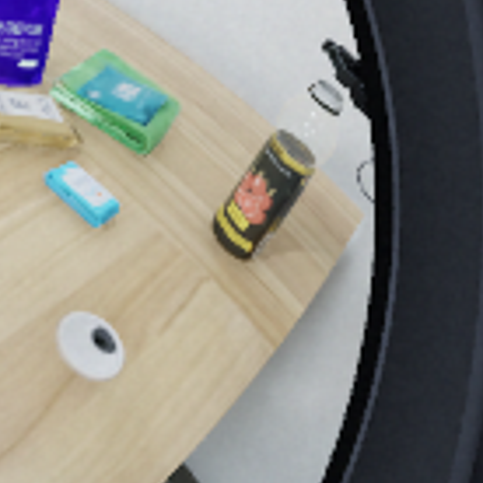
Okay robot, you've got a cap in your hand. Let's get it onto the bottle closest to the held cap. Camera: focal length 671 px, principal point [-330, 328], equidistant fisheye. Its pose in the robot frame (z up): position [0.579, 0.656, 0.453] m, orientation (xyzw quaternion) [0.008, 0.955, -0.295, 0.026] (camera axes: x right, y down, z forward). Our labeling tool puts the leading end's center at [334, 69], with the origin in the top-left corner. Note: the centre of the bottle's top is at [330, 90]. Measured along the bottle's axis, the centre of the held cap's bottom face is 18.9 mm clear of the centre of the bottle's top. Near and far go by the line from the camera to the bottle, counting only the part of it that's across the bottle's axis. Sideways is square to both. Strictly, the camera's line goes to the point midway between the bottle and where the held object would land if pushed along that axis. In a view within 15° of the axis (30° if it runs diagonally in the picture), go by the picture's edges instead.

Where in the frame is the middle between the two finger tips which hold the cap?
[333, 58]
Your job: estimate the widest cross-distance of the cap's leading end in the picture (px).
43 px
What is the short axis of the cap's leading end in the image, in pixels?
0 px
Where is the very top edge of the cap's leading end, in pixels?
[324, 50]
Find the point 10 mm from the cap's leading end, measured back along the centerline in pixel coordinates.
[342, 65]
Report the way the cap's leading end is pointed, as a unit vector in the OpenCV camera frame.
[-0.41, 0.28, 0.87]
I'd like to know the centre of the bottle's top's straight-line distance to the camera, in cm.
77.8 cm
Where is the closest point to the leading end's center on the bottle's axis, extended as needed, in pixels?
[339, 75]
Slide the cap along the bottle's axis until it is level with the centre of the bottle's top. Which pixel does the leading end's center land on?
[326, 83]
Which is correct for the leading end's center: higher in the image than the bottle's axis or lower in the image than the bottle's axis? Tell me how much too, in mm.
Unclear from this view: probably between 20 mm higher and 5 mm higher. I'd look again from closer, or from another side.
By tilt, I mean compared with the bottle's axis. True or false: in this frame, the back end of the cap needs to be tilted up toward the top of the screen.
True
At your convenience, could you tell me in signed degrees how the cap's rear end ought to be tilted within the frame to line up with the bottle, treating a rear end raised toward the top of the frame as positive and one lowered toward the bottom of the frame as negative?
+28°
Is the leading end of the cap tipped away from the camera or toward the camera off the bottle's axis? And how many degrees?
Toward, 16 deg
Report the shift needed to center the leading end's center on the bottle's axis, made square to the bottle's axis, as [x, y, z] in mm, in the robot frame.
[2.6, 10.2, 0.0]
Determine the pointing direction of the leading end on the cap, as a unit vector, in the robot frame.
[0.46, -0.26, -0.85]
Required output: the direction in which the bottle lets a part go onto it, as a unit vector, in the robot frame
[0.00, 0.00, -1.00]
